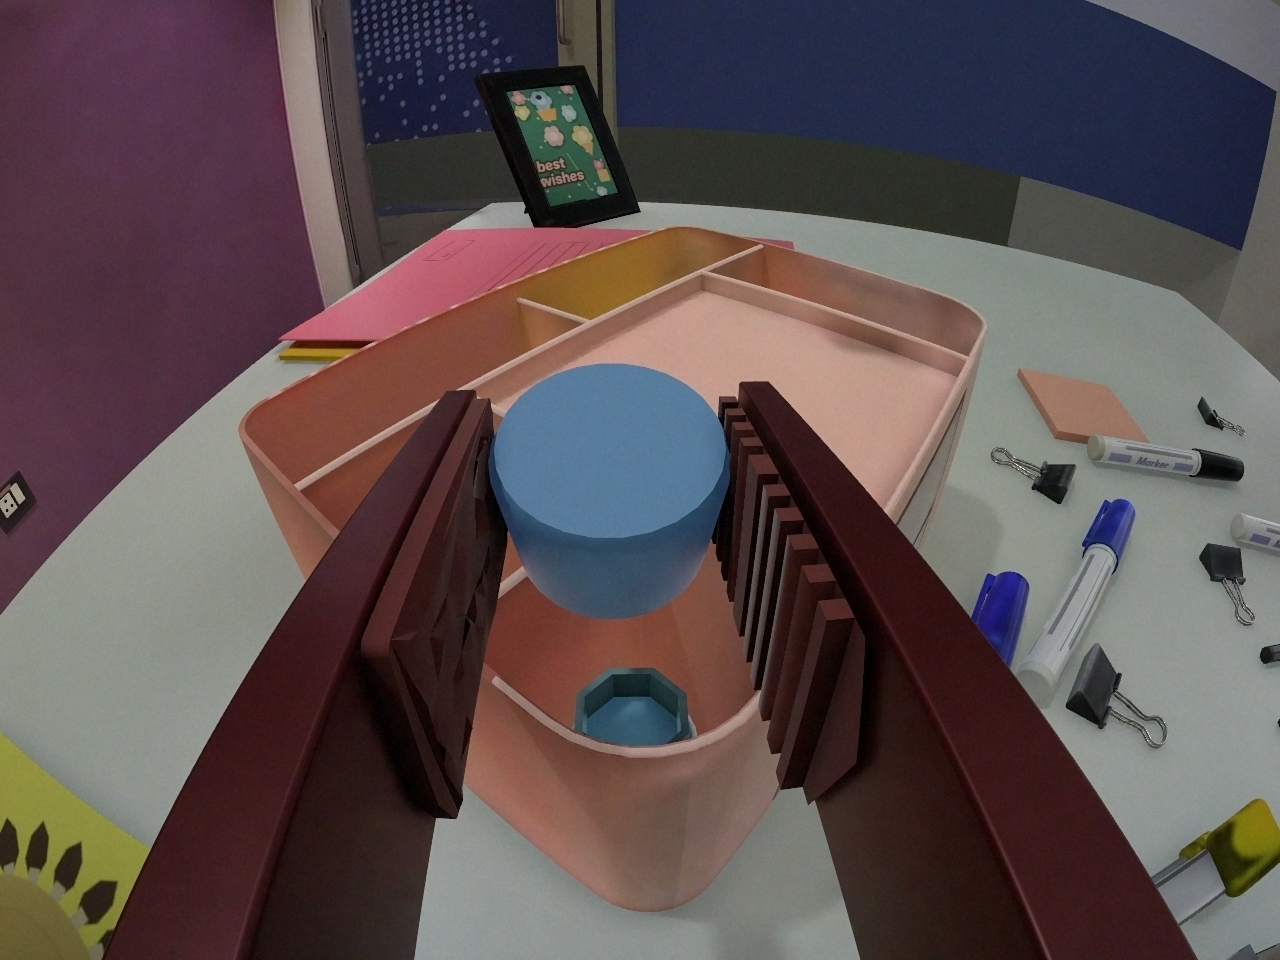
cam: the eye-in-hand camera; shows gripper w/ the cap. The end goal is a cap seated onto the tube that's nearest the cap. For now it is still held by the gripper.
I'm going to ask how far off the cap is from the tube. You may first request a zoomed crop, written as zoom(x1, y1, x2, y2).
zoom(400, 330, 950, 880)
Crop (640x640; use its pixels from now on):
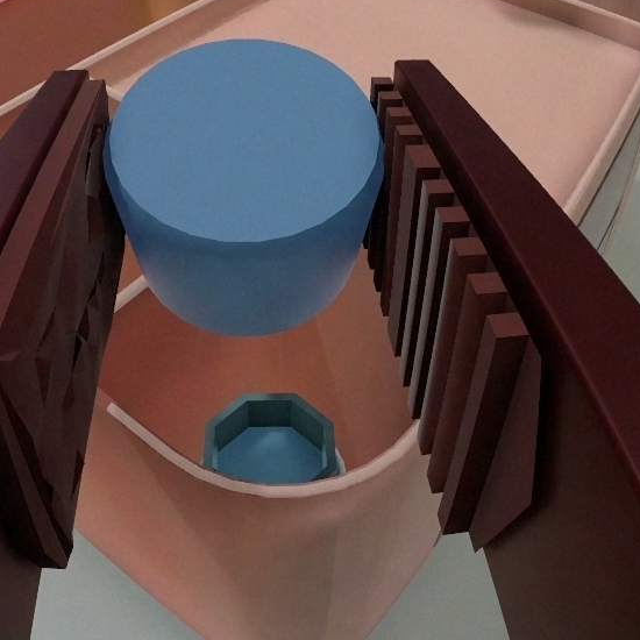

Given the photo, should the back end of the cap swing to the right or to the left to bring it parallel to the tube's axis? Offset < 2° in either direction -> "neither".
neither

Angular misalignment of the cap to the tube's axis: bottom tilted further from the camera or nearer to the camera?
Further

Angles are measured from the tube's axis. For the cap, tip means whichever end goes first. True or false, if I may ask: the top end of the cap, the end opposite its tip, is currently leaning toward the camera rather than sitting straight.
True

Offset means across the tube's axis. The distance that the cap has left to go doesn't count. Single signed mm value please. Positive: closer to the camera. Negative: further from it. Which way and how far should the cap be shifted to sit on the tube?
8.2

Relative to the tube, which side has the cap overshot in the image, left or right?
Left
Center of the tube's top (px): (269, 446)
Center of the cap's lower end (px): (246, 245)
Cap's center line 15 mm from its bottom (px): (244, 166)
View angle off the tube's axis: 29°
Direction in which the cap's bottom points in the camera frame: [-0.02, 0.62, 0.79]
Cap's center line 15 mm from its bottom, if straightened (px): (241, 143)
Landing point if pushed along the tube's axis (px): (255, 401)
